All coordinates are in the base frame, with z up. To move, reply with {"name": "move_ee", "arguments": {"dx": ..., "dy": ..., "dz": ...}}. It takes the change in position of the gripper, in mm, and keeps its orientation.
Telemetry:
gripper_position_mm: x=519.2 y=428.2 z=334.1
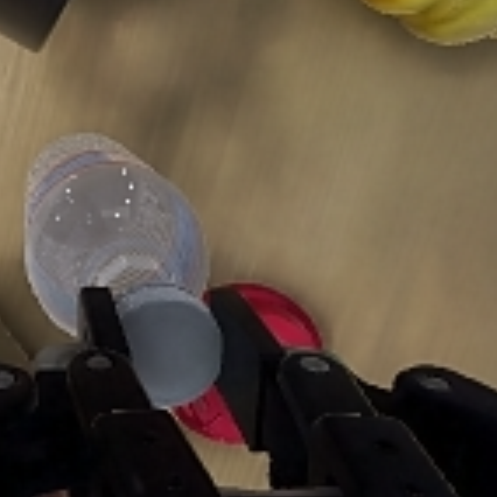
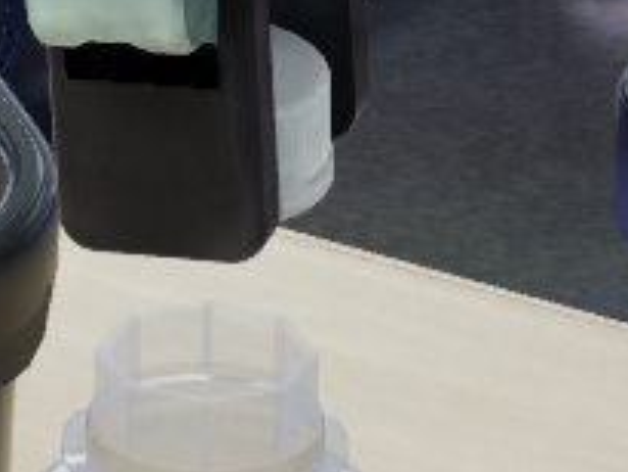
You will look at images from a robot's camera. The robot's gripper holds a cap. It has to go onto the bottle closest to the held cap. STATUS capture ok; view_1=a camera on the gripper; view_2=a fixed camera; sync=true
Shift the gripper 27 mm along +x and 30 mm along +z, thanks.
{"name": "move_ee", "arguments": {"dx": 27.0, "dy": 0.0, "dz": 30.0}}
